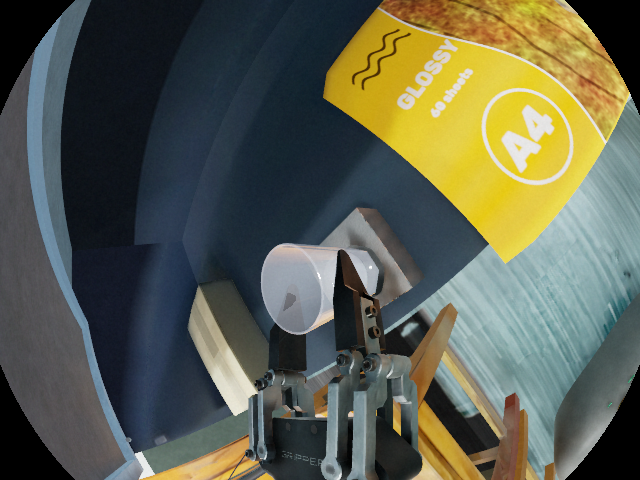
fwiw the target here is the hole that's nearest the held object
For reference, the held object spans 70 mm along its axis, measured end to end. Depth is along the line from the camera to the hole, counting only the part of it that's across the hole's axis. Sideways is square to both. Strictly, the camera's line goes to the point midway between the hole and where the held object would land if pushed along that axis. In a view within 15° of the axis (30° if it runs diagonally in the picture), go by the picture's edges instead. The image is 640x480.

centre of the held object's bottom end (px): (355, 274)
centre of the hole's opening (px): (358, 274)
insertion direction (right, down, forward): [0.64, -0.07, 0.77]
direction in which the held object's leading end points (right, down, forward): [0.65, -0.01, 0.76]
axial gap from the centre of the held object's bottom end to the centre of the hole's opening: 0.35 cm
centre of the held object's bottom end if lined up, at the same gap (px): (355, 274)
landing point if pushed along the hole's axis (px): (358, 274)
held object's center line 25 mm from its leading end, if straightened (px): (337, 281)

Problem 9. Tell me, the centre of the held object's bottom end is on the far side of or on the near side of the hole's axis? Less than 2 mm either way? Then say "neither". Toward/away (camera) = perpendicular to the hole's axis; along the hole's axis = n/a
neither
